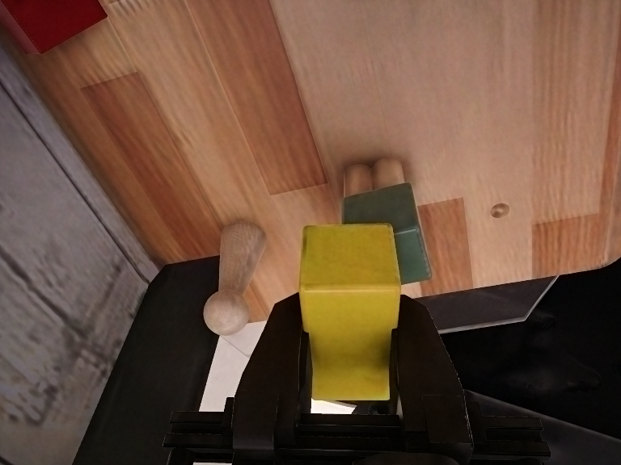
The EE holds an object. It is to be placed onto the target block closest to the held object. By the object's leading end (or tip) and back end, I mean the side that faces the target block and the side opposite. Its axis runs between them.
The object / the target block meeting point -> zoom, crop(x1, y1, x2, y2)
crop(180, 130, 500, 450)
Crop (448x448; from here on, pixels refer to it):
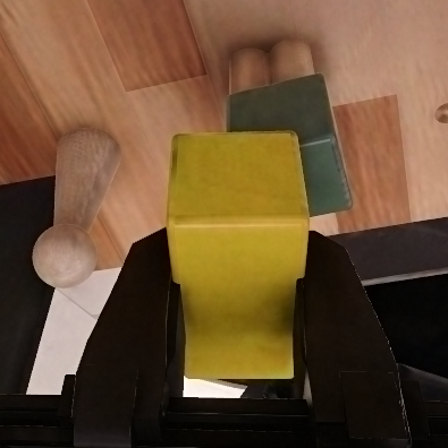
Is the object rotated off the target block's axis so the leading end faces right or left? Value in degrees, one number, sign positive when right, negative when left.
-0.8
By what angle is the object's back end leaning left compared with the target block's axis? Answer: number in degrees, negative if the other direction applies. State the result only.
-0.8
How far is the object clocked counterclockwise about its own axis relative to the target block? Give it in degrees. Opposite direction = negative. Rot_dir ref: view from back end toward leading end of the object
-14.8
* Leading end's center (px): [235, 218]
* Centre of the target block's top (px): [291, 186]
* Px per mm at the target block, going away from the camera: 2.7
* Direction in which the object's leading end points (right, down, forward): [0.03, -0.66, 0.75]
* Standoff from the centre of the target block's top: 10.7 mm
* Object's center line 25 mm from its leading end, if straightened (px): [236, 297]
